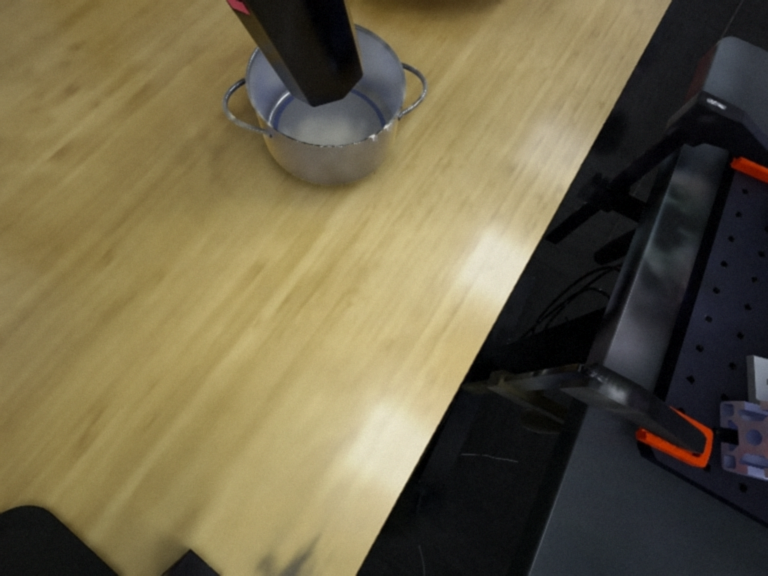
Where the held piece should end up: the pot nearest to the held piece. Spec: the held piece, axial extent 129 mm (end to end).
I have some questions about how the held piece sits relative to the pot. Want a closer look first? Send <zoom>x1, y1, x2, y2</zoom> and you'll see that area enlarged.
<zoom>190, 0, 510, 320</zoom>
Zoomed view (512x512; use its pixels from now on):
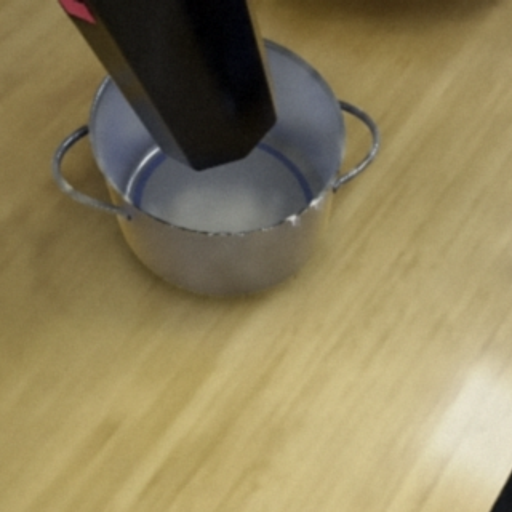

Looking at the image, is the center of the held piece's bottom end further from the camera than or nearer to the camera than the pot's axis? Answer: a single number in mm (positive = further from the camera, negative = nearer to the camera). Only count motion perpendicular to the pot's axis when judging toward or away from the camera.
-9.8

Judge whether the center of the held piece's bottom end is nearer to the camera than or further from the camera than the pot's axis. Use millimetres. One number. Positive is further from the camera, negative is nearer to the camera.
-9.8

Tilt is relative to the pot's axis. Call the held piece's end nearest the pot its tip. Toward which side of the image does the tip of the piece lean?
Right

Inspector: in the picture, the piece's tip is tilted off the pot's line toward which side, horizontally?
Right

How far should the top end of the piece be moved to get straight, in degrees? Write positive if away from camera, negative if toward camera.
-5.1°
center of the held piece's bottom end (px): (219,121)
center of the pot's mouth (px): (220,126)
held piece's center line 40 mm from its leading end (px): (178,30)
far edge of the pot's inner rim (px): (214,31)
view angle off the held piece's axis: 53.0 degrees
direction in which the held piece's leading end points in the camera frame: [0.24, 0.32, 0.92]
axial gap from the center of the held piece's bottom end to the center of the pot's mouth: 12.5 mm
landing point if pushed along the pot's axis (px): (220,143)
